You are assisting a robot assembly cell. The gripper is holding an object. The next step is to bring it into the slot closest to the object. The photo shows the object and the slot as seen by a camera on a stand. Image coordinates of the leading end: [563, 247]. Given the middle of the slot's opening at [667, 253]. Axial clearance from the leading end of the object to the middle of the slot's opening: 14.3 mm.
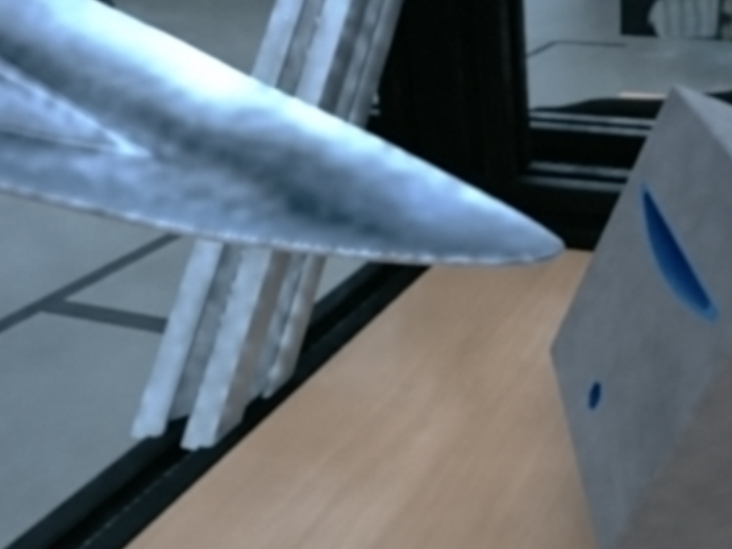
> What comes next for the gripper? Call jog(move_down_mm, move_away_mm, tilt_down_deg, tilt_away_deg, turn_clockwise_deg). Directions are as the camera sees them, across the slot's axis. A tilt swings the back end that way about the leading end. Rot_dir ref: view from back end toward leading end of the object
jog(-3.1, -0.3, -2, 5, 0)
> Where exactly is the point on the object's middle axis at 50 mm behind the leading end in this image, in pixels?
[118, 134]
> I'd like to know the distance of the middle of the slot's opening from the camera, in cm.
11.1 cm
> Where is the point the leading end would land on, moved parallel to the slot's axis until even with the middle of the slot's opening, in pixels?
[660, 275]
